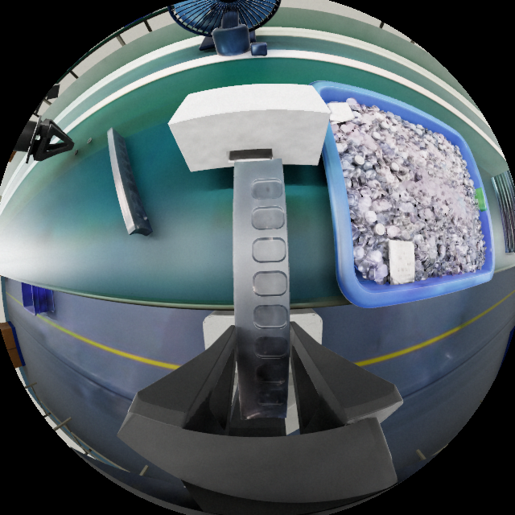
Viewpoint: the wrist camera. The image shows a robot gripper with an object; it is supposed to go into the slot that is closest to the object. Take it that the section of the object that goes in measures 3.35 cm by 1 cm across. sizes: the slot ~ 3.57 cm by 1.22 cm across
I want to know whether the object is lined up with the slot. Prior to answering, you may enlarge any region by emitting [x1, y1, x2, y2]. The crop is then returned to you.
[100, 80, 360, 340]
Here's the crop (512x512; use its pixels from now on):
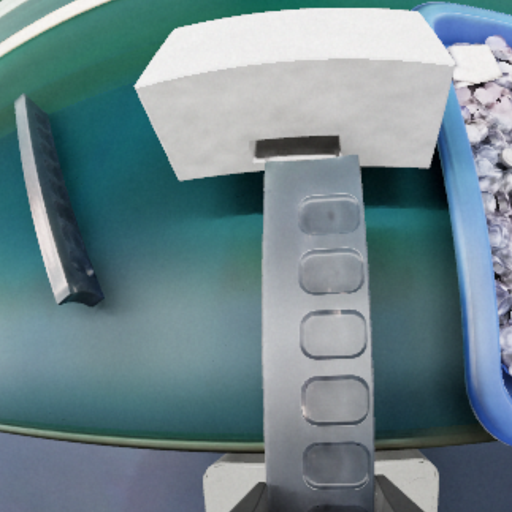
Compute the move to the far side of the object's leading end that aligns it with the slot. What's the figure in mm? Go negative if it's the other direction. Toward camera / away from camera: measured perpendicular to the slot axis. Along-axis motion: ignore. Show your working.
Leading end at [312, 163], slot at [295, 148]
Gap along the axis ≈ 11.9 mm
Pushed straight in, it lands at [312, 144]
Its miss has a component of 4.5 px to the near side
Scale that way ≈ 1.9 px/mm
Offset = 4.5 / 1.9 = 2.4 mm
So: 2.4
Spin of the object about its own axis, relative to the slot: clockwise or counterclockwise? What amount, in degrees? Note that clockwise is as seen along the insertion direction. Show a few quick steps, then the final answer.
Across its leading end, its midline runs from [267, 168] to [358, 161]
Matched to the slot, that would run from [267, 166] to [358, 162]
So it's rolled about 4° counterclockwise
So: Counterclockwise, 4 deg
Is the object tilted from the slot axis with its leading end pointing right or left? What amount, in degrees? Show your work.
Leading end at [312, 163]
50 mm back along its center line: [316, 293]
If it were straight, that would be at [314, 279]
The difference has a component of 3.4 px right
At about 3.27 px/mm, that's 3.4 / 3.27 = 1.0 mm
Its rear end leans asin(1.0 / 50) = 1° that way, so its leading end points left
So: Left, 1 deg
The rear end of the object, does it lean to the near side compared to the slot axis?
No
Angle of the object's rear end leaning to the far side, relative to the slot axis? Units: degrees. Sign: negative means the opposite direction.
13
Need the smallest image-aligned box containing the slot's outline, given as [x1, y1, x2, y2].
[247, 135, 341, 163]
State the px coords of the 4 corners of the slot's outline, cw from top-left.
[247, 141], [341, 135], [341, 158], [253, 163]
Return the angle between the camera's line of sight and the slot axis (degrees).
40 deg
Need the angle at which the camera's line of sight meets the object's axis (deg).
55 deg
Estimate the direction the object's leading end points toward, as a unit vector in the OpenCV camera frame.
[-0.02, -0.99, 0.10]
